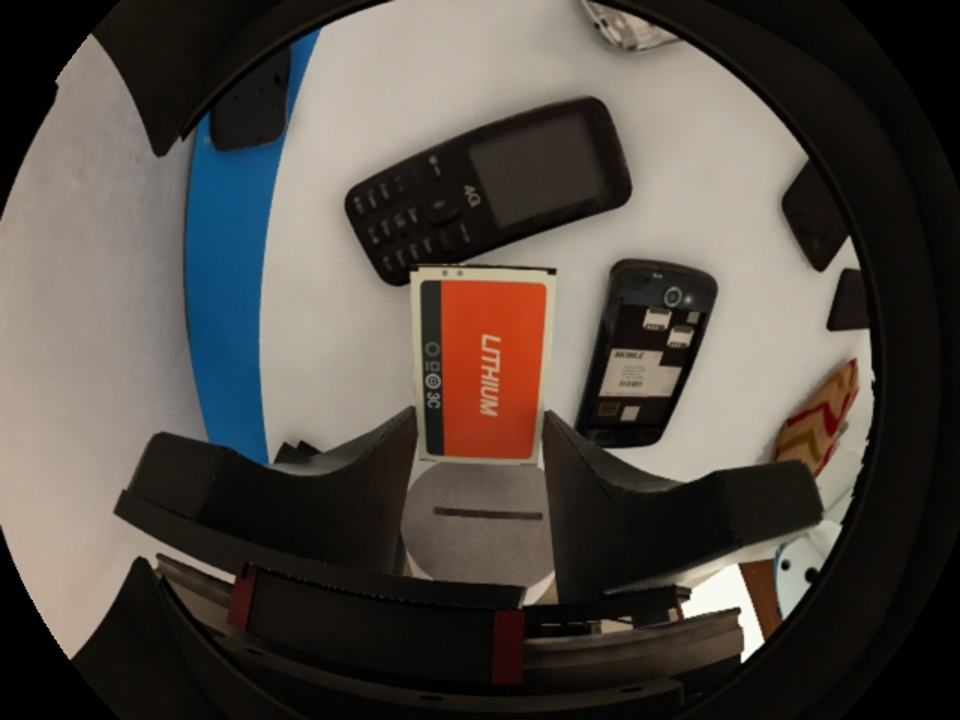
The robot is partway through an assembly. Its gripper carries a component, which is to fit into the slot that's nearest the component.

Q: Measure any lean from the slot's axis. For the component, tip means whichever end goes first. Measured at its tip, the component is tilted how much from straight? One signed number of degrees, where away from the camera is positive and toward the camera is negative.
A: -13°

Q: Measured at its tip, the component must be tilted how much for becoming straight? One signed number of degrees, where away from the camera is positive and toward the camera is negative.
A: +13°

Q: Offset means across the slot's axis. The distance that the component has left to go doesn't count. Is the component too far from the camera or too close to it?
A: Too far from the camera, by 10.1 mm.
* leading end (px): (478, 461)
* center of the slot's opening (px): (488, 514)
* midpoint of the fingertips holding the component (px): (479, 405)
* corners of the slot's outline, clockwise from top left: (433, 506), (542, 512), (543, 520), (432, 514)
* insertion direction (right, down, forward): [-0.04, 0.84, 0.54]
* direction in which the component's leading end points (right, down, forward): [-0.02, 0.94, 0.34]
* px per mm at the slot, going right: 2.0
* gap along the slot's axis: 29.6 mm
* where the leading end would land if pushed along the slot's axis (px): (476, 497)
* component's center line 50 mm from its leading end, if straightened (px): (483, 372)
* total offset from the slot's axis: 12.1 mm
